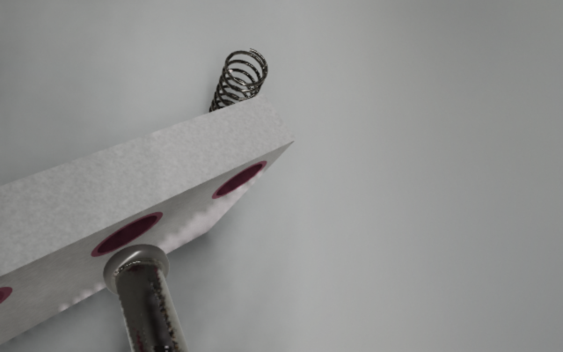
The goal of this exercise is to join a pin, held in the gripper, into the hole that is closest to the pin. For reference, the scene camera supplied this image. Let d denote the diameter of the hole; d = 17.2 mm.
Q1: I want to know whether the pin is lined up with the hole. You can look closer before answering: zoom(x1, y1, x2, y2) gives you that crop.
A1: zoom(50, 152, 250, 352)
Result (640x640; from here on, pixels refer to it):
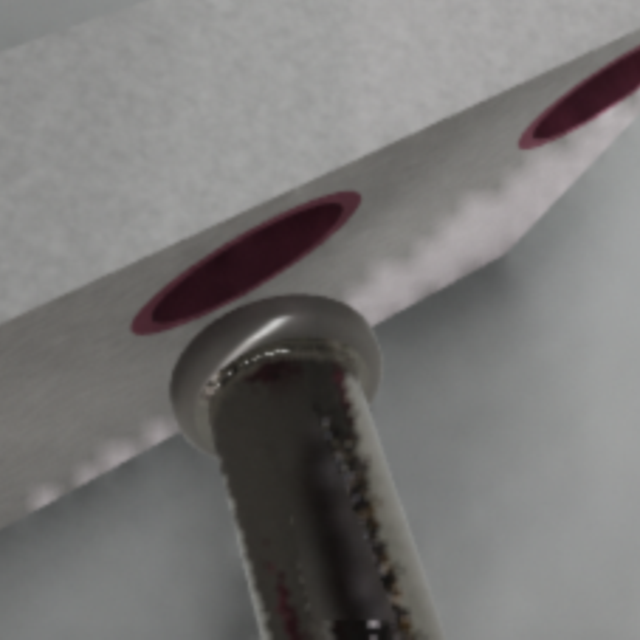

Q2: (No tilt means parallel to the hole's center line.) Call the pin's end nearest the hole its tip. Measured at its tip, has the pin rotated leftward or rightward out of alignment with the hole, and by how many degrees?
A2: Rightward, 10°

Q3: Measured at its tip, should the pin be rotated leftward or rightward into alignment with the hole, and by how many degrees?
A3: Leftward, 10°

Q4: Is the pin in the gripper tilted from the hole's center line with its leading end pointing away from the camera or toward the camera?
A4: Away

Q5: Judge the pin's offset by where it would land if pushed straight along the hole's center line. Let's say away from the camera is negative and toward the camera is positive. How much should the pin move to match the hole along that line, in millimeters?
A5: +2 mm

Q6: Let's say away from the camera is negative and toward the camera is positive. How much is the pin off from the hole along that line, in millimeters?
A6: -2 mm

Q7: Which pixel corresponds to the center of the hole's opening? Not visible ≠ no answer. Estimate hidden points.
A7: (249, 263)

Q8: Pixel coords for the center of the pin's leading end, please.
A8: (274, 365)

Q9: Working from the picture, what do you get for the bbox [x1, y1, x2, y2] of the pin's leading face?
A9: [168, 289, 375, 437]

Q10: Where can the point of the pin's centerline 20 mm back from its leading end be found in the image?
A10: (331, 560)

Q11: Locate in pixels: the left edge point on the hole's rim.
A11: (152, 320)

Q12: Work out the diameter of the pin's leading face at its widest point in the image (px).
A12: 214 px

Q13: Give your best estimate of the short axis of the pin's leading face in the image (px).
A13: 138 px

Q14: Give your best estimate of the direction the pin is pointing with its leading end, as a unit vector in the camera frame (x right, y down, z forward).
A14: [-0.41, -0.58, 0.70]

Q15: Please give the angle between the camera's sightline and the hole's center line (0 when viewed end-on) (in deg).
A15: 78 degrees

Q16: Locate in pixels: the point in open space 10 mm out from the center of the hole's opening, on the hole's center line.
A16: (313, 366)

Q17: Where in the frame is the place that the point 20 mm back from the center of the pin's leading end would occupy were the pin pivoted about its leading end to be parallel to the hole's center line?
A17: (404, 576)

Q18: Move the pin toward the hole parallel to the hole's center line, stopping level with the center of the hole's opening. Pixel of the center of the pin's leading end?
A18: (223, 283)
